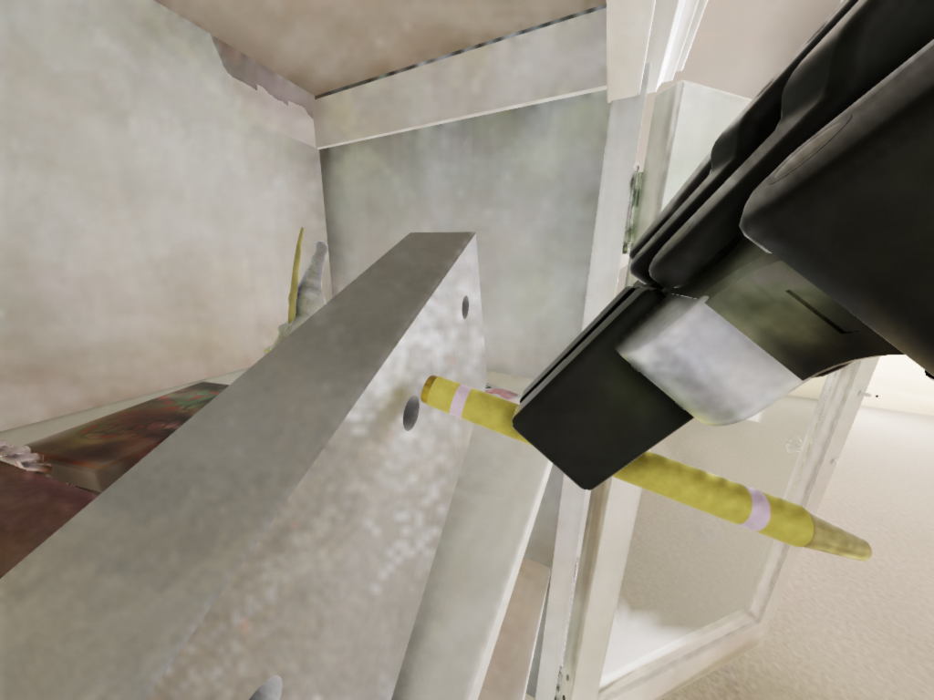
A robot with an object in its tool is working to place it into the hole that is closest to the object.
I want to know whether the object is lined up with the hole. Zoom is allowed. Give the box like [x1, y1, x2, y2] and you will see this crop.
[380, 320, 520, 460]
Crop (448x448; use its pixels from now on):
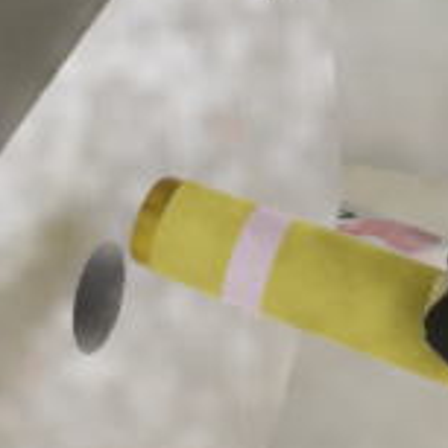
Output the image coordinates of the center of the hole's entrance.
(100, 297)
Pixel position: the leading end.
(148, 217)
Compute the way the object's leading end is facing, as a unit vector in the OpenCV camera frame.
[-0.93, -0.31, 0.22]
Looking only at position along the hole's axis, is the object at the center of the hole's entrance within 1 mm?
No
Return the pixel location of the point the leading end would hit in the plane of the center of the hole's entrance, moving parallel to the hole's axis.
(98, 210)
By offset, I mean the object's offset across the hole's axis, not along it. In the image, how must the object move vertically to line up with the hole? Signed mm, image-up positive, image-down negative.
-7 mm
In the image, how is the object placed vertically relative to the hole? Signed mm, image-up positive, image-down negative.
+7 mm
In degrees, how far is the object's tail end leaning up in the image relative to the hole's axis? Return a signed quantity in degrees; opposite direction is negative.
-12
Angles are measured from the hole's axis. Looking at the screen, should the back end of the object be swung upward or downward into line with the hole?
upward
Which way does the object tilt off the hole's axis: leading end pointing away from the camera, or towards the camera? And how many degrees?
5° towards
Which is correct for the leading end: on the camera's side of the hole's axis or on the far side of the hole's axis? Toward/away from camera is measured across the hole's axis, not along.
Camera's side
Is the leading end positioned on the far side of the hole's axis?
No
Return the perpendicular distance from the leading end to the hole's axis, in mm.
8
